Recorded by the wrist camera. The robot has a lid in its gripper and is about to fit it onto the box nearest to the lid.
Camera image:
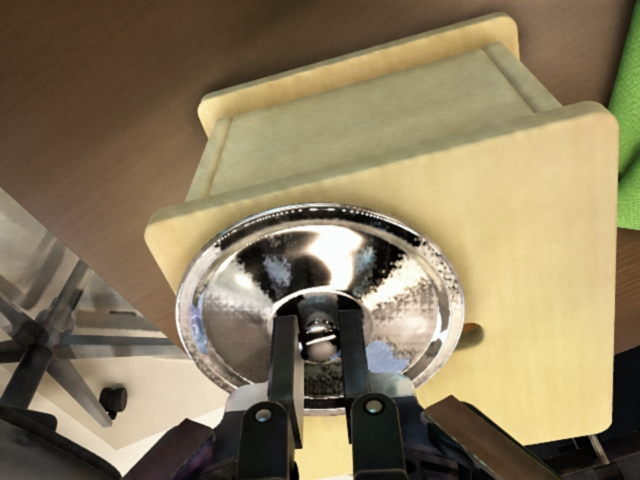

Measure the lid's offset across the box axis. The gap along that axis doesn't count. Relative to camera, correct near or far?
Far

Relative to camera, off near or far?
Near

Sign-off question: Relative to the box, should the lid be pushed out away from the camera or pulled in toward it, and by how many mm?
Out away from the camera, 22.5 mm

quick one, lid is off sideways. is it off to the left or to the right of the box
to the left

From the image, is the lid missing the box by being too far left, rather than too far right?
Yes
